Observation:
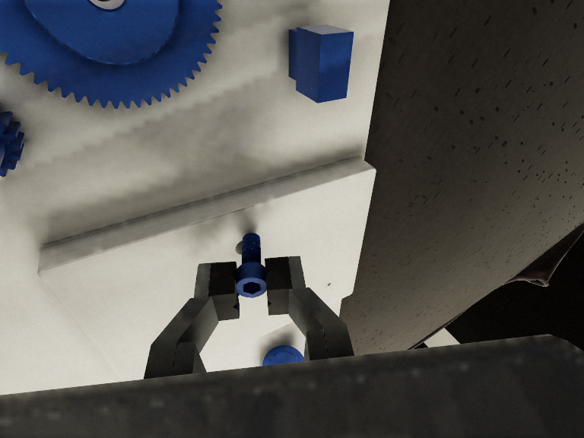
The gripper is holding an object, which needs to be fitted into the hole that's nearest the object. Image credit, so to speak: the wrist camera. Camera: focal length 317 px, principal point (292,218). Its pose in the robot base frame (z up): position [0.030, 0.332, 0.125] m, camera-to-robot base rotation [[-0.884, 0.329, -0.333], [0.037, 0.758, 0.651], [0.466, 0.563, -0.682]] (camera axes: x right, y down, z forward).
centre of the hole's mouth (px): (244,247)
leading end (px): (251,238)
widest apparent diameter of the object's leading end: 18 px
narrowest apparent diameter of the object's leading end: 13 px
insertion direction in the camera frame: [-0.47, -0.56, 0.68]
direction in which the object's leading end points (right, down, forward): [-0.10, -0.63, 0.77]
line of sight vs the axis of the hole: 46°
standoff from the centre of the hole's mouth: 3 mm
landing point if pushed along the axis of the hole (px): (249,235)
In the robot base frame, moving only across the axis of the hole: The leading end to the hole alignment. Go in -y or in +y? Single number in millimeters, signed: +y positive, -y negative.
+6
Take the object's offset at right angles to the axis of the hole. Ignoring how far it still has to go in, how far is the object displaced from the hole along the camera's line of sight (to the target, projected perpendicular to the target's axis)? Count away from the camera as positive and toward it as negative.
-5 mm
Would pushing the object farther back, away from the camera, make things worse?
No
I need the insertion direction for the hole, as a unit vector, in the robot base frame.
[0.00, 0.00, -1.00]
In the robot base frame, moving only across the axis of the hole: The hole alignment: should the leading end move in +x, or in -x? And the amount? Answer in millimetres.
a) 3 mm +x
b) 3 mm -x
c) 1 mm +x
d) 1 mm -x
a
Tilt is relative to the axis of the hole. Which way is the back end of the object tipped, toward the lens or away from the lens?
Toward the lens
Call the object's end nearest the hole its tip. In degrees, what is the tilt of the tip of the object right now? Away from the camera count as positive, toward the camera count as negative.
+7°
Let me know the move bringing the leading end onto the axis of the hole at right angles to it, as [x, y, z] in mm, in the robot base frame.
[3.1, 6.2, 0.0]
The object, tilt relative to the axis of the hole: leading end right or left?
right
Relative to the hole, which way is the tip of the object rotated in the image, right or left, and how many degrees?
Right, 21 degrees
